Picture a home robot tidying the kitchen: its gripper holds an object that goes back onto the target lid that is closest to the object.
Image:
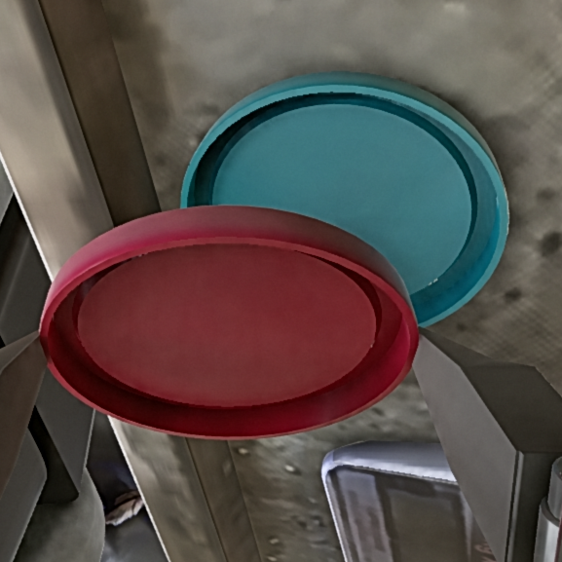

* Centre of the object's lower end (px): (223, 324)
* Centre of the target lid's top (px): (332, 228)
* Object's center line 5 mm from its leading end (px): (223, 342)
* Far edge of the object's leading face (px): (206, 407)
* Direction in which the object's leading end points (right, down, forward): [0.07, -0.76, 0.65]
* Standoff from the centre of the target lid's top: 39 mm
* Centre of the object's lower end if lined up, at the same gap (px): (317, 335)
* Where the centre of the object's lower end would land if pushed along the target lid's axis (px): (252, 222)
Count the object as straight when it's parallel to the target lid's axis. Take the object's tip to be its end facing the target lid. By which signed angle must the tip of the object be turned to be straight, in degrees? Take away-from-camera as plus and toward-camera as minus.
+9.8°
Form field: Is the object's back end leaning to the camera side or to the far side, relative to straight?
The back end leans 9.8° to the far side.
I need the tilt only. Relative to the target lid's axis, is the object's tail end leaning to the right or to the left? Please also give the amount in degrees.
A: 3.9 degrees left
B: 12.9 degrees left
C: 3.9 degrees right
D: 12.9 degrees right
D
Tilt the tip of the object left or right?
Right
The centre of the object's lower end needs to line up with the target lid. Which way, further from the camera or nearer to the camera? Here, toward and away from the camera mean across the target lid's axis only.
Nearer
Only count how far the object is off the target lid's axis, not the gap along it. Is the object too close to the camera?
No.
